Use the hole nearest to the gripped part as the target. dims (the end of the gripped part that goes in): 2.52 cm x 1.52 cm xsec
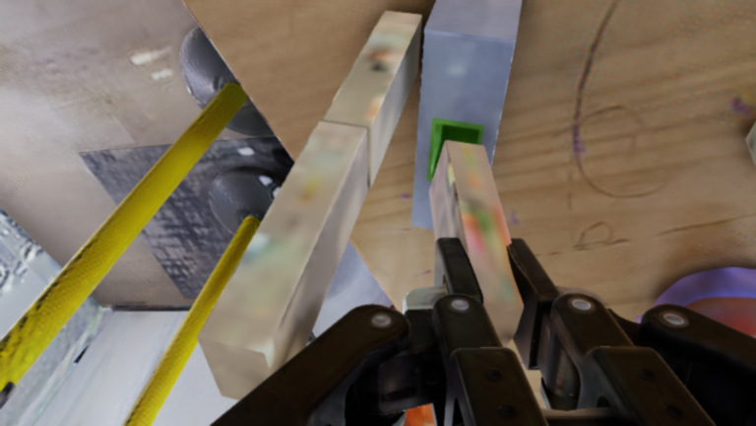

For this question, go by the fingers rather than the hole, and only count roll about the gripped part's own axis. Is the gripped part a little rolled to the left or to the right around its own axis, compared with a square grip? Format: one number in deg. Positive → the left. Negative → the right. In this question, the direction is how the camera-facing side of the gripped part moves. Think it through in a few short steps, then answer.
Across its leading end, its midline runs from (436, 166) to (474, 171)
Square in the fingers, that would run from (435, 168) to (475, 169)
So it's rolled about 9° to the right
=> -9
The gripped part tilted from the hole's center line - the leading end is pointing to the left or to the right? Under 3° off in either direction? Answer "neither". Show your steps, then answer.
Leading end at (455, 169)
50 mm back along its center line: (473, 266)
If it were straight, that would be at (432, 269)
The difference has a component of 39.4 px to the right
At about 3.25 px/mm, that's 39.4 / 3.25 = 12.1 mm
Its back end leans asin(12.1 / 50) = 14° that way, so its leading end points to the left
=> Left
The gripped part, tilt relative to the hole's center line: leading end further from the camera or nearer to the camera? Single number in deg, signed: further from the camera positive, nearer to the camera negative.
5
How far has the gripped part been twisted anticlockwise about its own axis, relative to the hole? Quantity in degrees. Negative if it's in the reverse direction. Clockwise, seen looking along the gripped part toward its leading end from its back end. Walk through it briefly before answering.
Across its leading end, its midline runs from (436, 166) to (474, 171)
Matched to the hole, that would run from (435, 169) to (475, 169)
So it's rolled about 10° clockwise
=> -10
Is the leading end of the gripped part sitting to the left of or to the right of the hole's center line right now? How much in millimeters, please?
Right, 2.0 mm
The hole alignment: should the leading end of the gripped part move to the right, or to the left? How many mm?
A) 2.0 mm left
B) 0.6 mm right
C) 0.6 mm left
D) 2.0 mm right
A
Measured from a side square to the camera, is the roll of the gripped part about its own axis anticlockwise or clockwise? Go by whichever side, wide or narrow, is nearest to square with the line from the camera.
Clockwise
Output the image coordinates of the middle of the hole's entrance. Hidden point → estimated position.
(453, 154)
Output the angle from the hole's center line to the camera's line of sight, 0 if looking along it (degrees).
38°
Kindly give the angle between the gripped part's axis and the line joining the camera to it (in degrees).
38°
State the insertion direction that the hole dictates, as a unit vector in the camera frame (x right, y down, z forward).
[0.24, -0.68, 0.69]
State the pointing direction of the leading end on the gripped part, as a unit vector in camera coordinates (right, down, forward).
[0.00, -0.66, 0.75]
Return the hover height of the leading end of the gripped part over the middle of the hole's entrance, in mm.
7.1 mm
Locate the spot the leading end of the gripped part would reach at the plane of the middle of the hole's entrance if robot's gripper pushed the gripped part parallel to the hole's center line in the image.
(458, 157)
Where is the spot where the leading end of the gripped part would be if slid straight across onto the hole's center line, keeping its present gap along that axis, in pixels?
(451, 165)
